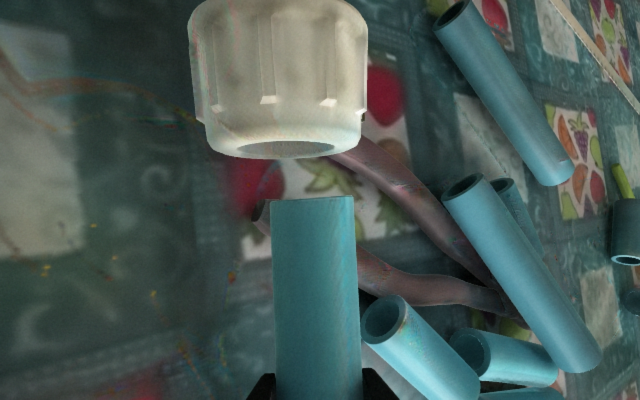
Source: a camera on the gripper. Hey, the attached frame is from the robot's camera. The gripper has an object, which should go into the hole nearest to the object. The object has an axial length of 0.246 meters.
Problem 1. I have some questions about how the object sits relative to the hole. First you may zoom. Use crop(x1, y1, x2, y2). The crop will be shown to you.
crop(180, 40, 510, 370)
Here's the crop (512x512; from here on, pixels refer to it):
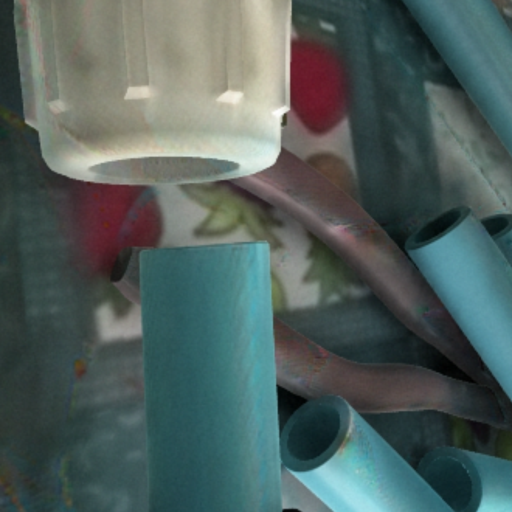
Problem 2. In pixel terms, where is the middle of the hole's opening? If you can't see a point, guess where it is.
(164, 169)
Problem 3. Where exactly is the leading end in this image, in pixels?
(203, 242)
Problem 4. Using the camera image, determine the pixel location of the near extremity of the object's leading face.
(205, 238)
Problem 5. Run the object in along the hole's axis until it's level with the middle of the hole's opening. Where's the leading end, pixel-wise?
(201, 175)
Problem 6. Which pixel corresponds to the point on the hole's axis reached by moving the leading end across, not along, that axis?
(167, 242)
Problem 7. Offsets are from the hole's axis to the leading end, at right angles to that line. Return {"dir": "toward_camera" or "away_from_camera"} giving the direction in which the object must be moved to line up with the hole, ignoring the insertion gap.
{"dir": "toward_camera"}
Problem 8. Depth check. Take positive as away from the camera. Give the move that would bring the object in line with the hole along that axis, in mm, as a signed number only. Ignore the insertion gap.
-7.0
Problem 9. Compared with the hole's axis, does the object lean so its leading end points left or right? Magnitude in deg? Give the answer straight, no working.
0°
